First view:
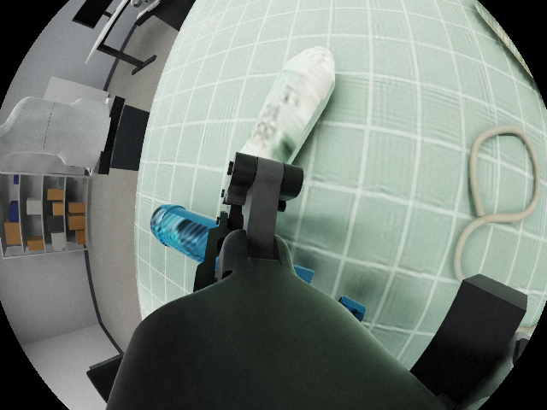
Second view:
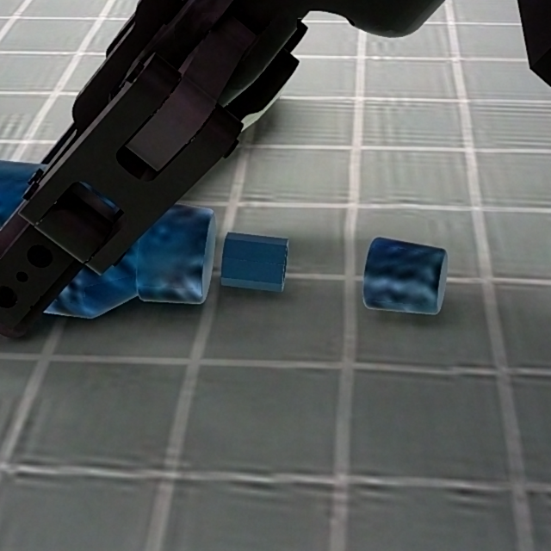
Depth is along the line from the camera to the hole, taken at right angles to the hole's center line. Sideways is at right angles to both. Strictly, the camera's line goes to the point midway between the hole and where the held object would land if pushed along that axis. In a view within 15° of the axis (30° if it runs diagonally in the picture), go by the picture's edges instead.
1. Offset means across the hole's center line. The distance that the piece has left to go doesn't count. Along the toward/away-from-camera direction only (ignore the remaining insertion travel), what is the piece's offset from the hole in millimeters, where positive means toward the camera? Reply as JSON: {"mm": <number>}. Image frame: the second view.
{"mm": -8.6}
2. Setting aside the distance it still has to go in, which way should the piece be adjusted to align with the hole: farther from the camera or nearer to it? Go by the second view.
Nearer
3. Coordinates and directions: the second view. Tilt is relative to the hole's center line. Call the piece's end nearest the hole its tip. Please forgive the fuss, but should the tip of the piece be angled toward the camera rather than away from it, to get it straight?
Yes
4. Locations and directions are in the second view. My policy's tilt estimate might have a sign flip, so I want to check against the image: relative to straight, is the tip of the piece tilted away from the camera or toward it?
The tip is tilted away from the camera.
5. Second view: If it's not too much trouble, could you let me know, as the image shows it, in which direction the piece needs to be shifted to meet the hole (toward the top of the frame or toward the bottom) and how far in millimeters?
Toward the top of the frame, 1.2 mm
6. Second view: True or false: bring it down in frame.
False
